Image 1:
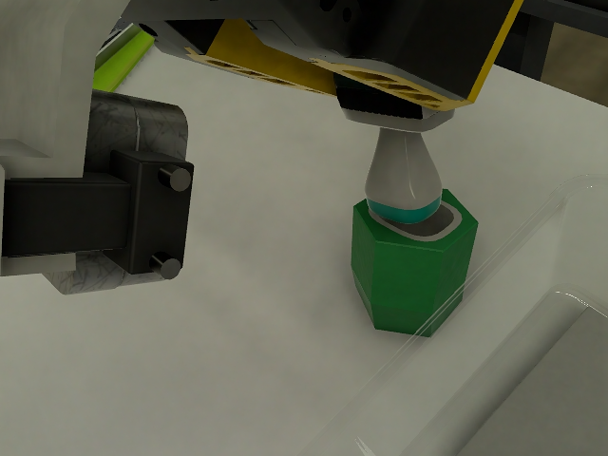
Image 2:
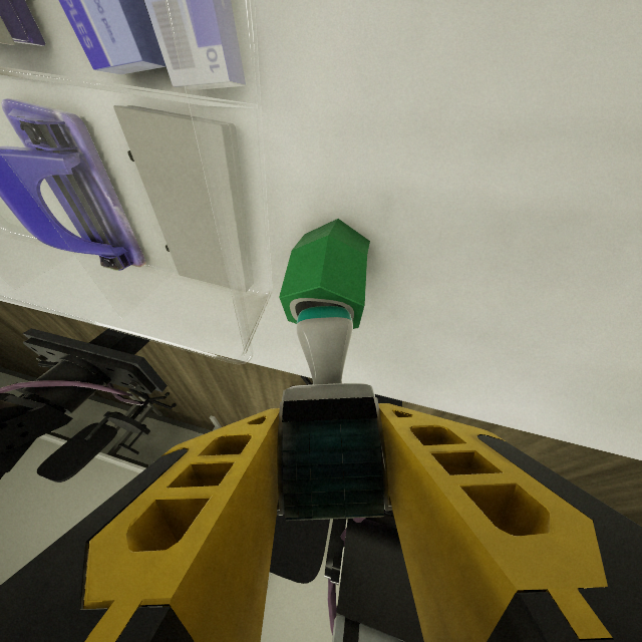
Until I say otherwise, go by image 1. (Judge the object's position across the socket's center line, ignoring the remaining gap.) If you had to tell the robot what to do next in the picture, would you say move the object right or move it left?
I'd say move it right.
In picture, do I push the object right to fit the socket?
Yes
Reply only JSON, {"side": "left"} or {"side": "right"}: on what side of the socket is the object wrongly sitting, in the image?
{"side": "left"}
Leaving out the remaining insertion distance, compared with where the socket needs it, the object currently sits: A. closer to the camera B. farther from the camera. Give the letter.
A
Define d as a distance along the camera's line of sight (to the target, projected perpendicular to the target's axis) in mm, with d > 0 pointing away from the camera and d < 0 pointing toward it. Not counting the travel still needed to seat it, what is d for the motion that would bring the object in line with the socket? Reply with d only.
4
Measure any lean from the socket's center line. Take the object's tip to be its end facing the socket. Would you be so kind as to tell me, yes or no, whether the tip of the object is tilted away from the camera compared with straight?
No
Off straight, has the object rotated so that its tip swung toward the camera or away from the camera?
Toward the camera
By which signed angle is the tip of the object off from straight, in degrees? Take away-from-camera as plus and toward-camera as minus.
-5°
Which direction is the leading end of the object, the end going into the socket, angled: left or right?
right
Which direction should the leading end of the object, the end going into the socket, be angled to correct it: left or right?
left
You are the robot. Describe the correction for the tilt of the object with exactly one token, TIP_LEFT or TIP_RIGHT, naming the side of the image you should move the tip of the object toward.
TIP_LEFT
